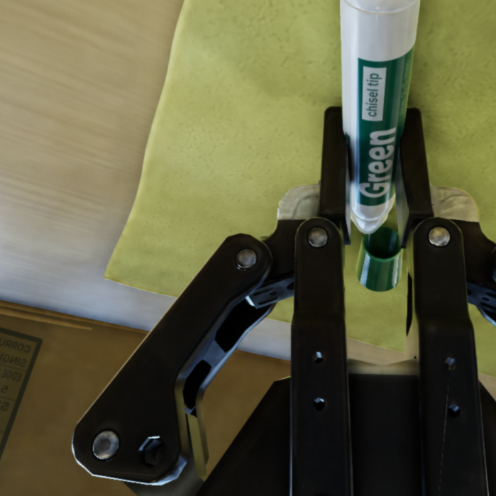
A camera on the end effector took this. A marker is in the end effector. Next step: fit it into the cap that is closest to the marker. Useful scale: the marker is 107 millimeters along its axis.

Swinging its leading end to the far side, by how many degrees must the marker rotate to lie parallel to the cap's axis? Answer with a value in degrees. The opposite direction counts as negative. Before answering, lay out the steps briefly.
Leading end at (367, 224)
50 mm back along its center line: (372, 141)
If it were straight, that would be at (376, 132)
The difference has a component of 9.4 px to the near side
At about 2.35 px/mm, that's 9.4 / 2.35 = 4.0 mm
Its tail end leans asin(4.0 / 50) = 5° that way, so its leading end points to the far side
=> -5

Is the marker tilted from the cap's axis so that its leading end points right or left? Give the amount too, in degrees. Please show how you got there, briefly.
Leading end at (367, 224)
50 mm back along its center line: (372, 141)
If it were straight, that would be at (376, 132)
The difference has a component of 2.9 px left
At about 3.3 px/mm, that's 2.9 / 3.3 = 0.9 mm
Its tail end leans asin(0.9 / 50) = 1° that way, so its leading end points right
=> right, 1 deg

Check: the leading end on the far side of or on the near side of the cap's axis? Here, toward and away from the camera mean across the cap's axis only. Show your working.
Leading end at (367, 224), cap at (382, 242)
Gap along the axis ≈ 8.5 mm
Pushed straight in, it lands at (366, 237)
Its miss has a component of 3.1 px to the far side
Scale that way ≈ 2.16 px/mm
Offset = 3.1 / 2.16 = 1.4 mm
=> far side

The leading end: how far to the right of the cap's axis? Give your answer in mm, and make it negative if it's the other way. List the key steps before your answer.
Leading end at (367, 224), cap at (382, 242)
Gap along the axis ≈ 8.5 mm
Pushed straight in, it lands at (366, 237)
Its miss has a component of 16.4 px left
Scale that way ≈ 2.57 px/mm
Offset = 16.4 / 2.57 = 6.4 mm
=> -6.4

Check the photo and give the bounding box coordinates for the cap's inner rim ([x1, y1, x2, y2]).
[363, 226, 401, 258]

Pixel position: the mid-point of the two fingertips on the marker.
(370, 125)

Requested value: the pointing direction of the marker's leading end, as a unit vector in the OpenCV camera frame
[0.05, 0.61, 0.79]

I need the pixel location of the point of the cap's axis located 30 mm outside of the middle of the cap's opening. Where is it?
(389, 195)
